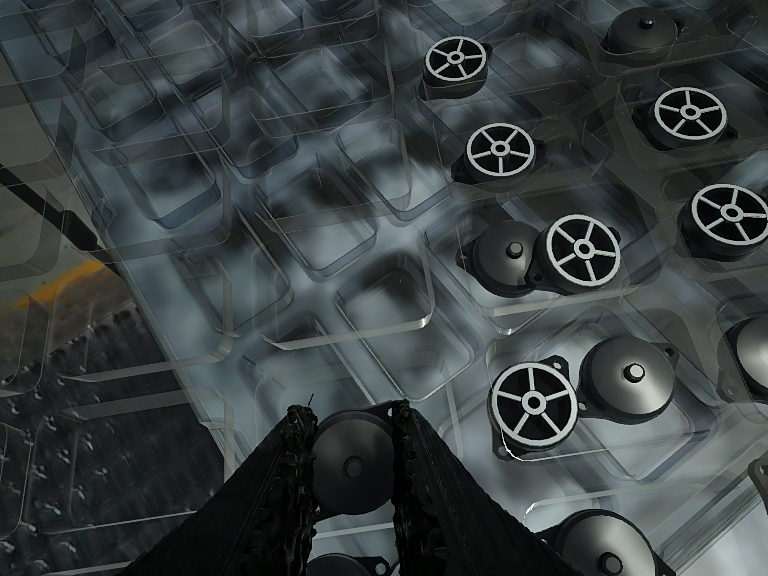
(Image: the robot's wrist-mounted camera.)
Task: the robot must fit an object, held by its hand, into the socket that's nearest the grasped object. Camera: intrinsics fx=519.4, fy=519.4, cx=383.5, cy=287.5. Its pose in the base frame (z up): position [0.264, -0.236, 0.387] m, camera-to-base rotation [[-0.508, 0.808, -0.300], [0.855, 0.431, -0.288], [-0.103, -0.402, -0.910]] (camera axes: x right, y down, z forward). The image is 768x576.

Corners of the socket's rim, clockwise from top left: (257, 375), (445, 344), (469, 472), (261, 503)
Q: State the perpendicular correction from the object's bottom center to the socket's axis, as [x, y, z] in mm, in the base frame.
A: [-6.6, -4.3, 0.0]
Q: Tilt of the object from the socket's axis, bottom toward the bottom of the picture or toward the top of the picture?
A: Up
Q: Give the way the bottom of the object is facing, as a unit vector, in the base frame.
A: [-0.19, -0.30, -0.94]
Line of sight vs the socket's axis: 13°
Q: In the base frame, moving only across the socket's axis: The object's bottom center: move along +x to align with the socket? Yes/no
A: No
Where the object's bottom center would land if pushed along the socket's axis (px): (358, 460)
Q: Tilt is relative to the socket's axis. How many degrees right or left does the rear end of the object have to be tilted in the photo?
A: 9° left.
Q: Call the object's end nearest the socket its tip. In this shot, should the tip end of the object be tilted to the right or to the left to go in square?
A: It should be tilted to the right.
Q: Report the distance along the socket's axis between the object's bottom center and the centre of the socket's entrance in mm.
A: Unclear from nearly end-on: probably 0 to 9 mm. A side view would settle it.
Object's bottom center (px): (354, 457)
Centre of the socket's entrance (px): (357, 420)
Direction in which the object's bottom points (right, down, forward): [-0.06, 0.09, 0.99]
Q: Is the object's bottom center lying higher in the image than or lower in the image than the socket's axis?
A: Lower
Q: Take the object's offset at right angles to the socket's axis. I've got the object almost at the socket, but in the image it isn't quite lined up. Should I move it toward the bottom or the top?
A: top
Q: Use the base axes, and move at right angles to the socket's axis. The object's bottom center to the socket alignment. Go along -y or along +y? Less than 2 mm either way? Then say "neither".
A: -y
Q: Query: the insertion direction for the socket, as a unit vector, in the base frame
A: [0.00, 0.00, -1.00]
